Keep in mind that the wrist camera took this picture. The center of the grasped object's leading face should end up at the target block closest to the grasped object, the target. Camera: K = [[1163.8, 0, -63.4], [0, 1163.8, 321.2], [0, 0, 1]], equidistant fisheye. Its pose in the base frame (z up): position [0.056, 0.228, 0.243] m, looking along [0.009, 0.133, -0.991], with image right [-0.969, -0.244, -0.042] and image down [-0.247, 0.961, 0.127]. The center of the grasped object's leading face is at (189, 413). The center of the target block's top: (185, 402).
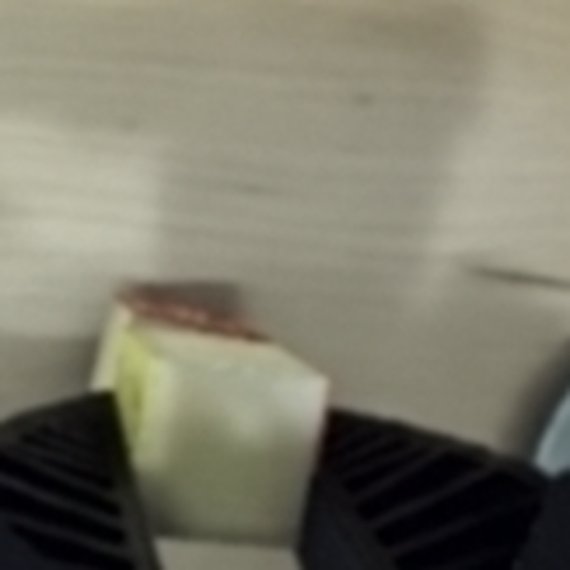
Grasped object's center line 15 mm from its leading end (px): (208, 434)
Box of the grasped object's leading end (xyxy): [96, 325, 281, 496]
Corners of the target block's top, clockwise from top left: (130, 307), (277, 341), (237, 494), (91, 463)
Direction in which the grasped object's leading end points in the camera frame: [-0.01, -0.17, 0.99]
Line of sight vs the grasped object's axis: 19.0°
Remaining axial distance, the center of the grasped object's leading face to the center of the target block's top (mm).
Hard to tell when looking along the axis: roughly 6 to 29 mm. A side view would help.
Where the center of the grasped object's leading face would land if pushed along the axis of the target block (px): (181, 403)
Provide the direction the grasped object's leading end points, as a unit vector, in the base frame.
[0.06, -0.03, -1.00]
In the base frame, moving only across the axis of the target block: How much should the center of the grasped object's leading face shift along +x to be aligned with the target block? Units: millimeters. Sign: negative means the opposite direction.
-1
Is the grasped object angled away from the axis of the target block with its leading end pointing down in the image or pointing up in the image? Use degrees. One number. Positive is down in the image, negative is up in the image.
-2.2
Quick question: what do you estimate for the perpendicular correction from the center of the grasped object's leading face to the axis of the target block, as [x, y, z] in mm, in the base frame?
[-0.7, -0.4, 0.0]
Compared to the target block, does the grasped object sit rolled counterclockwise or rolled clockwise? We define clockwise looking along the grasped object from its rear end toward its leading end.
Counterclockwise
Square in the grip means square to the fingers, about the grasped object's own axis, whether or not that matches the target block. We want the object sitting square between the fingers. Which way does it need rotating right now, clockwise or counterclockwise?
It needs rotating counterclockwise, by 5.5°.
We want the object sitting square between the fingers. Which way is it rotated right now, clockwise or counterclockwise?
Right now it's rotated clockwise, by 5.5°.
